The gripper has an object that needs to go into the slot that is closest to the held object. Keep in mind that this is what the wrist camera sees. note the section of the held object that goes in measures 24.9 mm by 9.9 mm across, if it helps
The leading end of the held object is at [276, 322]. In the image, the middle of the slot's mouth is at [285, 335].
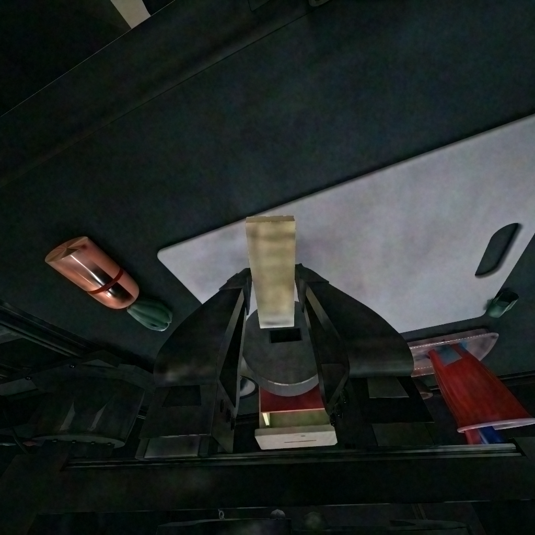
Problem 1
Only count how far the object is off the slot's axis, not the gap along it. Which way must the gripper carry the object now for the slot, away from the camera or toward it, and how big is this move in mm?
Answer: Away from the camera, 5 mm.
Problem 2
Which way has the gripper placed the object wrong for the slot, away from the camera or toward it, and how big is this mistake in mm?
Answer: Toward the camera, 5 mm.
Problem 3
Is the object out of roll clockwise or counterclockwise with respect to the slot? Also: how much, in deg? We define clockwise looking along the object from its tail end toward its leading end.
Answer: clockwise, 1.8°
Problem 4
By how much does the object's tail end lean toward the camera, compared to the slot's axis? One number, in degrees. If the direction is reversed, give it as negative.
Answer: -11.3
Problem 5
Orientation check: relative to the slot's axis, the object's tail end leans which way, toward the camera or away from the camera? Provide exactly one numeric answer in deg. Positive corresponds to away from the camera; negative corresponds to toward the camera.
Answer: 11.3
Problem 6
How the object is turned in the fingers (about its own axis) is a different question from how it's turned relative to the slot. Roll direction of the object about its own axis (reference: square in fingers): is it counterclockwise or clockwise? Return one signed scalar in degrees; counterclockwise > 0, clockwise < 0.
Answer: -0.3
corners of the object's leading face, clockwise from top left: [260, 318], [292, 316], [294, 326], [260, 328]
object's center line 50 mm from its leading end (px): [273, 264]
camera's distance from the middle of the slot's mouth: 18.3 cm
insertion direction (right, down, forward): [0.07, 0.74, 0.67]
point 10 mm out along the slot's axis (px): [285, 329]
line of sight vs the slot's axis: 29.1°
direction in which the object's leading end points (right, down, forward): [0.07, 0.86, 0.51]
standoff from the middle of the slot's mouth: 28 mm
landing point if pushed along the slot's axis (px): [278, 341]
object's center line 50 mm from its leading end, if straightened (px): [273, 274]
